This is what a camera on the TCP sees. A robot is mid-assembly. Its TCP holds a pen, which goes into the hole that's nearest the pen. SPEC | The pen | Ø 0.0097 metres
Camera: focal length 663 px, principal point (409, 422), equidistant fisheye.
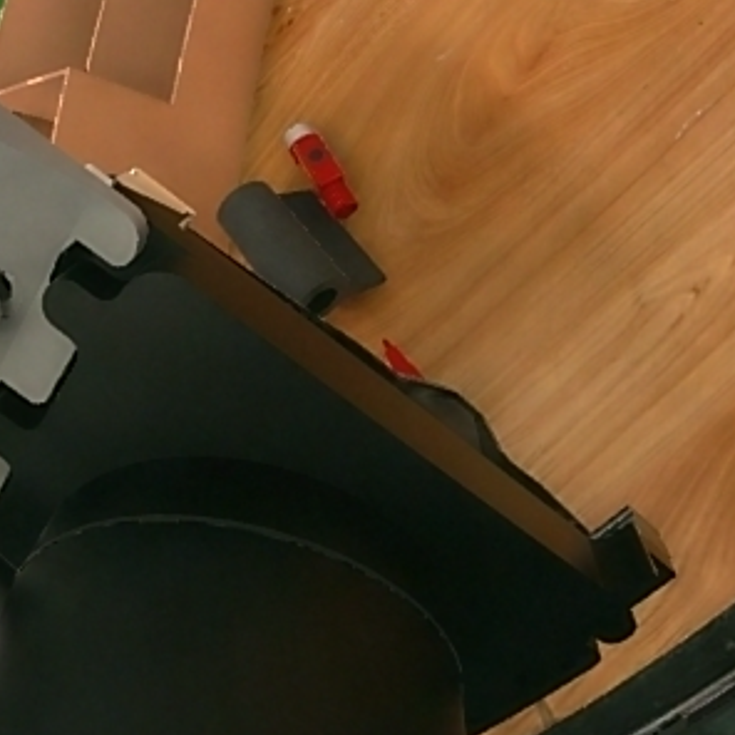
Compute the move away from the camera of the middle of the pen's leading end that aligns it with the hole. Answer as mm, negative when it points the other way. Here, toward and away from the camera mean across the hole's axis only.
2
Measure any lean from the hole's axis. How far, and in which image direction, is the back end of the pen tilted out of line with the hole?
6° to the left
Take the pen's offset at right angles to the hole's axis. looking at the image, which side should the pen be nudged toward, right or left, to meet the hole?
left
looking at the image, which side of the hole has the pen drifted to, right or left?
right
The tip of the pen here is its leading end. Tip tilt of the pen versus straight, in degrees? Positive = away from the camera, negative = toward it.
+15°
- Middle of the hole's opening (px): (321, 301)
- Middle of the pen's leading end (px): (383, 339)
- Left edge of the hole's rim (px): (306, 313)
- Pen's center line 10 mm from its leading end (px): (398, 362)
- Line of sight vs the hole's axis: 65°
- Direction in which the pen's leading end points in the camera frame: [-0.46, -0.76, 0.46]
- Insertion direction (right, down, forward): [-0.61, -0.76, 0.22]
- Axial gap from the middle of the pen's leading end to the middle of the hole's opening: 24 mm
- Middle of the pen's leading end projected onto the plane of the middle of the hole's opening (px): (339, 284)
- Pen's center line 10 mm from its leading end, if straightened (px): (403, 363)
